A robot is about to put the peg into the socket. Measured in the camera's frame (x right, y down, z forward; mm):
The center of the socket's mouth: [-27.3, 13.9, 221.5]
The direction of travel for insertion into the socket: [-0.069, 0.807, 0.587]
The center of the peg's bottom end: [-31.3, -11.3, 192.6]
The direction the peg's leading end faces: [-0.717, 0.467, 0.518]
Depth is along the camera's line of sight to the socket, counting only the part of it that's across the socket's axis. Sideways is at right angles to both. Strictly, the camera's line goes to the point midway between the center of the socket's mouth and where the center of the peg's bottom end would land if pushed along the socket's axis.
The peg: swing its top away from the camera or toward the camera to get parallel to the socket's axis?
away
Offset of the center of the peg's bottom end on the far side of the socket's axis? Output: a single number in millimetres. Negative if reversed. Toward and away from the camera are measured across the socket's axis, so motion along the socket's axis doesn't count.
-8
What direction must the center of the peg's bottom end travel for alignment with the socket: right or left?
right
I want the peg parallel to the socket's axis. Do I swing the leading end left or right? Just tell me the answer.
right
